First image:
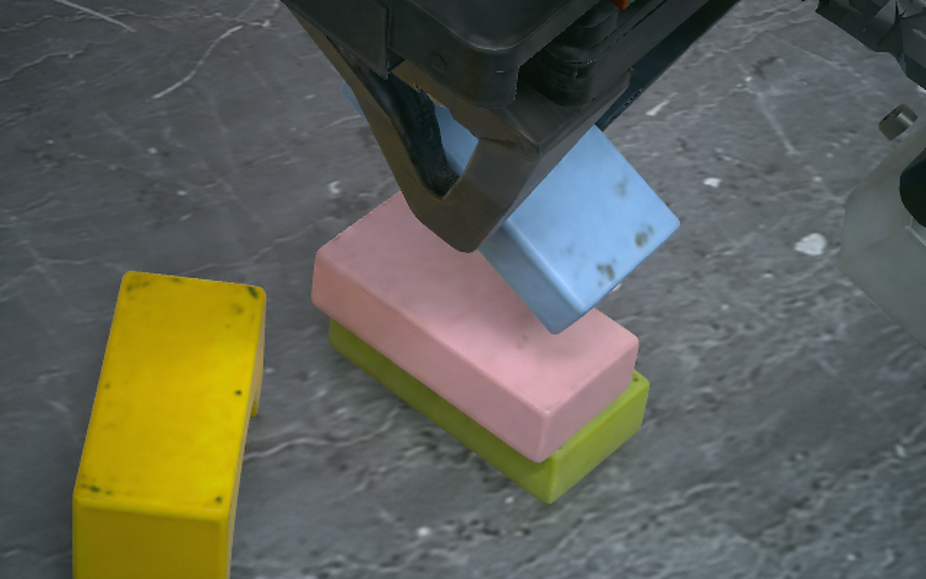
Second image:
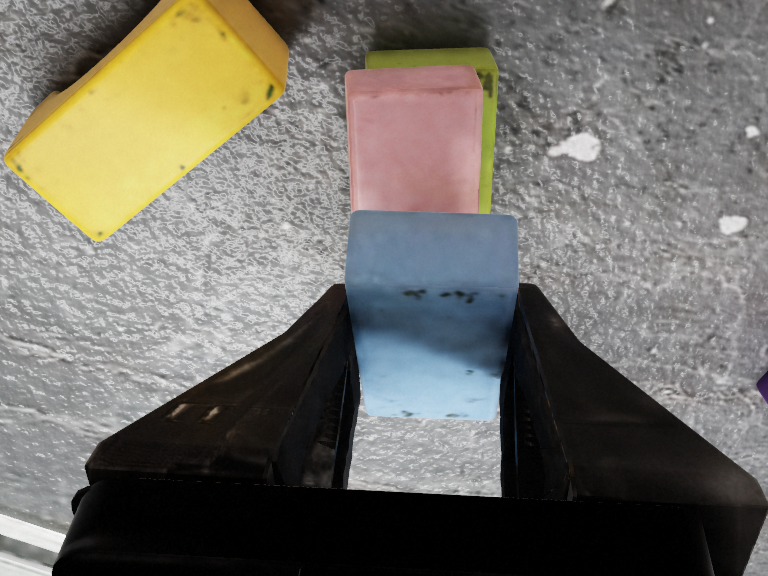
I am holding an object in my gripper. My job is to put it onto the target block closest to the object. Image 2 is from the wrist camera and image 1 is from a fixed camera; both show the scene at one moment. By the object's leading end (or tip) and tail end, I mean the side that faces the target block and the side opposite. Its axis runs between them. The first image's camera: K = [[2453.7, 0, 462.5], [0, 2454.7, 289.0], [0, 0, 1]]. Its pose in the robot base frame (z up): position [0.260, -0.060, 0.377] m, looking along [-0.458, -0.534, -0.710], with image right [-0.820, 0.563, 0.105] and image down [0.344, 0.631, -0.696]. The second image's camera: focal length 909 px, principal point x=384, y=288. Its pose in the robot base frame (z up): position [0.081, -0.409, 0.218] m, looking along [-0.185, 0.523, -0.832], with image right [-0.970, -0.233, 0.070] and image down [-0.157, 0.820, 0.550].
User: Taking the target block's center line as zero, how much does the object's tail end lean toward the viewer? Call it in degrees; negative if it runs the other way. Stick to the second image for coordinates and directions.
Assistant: -26
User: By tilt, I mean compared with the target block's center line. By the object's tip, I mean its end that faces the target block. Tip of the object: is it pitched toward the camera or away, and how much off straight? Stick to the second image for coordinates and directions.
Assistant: Toward, 26°
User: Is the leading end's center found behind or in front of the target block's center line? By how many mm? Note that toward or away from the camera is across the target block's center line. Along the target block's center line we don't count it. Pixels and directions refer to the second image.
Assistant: 0.1 mm in front
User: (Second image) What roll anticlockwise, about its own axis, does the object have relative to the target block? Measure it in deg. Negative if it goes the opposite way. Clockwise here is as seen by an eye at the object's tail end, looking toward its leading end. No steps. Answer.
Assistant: 1
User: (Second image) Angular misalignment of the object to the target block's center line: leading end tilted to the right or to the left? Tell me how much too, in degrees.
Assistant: 12° right
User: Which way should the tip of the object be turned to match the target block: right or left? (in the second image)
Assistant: Left
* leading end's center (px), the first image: x=495, y=171
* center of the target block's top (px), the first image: x=476, y=293
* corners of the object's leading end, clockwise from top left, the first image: x=334, y=90, x=439, y=7, x=651, y=250, x=552, y=340
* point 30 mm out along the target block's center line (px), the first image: x=494, y=181
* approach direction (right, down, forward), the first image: [-0.11, 0.70, 0.71]
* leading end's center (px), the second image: x=432, y=294
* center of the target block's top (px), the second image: x=416, y=215
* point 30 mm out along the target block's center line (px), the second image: x=431, y=287
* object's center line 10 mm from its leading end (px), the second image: x=431, y=339
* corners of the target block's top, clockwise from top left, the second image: x=345, y=93, x=485, y=86, x=476, y=319, x=357, y=326
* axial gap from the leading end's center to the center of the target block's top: 32.6 mm
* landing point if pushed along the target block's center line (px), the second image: x=416, y=215
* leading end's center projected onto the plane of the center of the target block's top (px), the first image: x=476, y=292
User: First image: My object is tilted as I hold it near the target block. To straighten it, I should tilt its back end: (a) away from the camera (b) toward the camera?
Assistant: a
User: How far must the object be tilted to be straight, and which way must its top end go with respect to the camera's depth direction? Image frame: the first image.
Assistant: 23 degrees, top end away from the camera
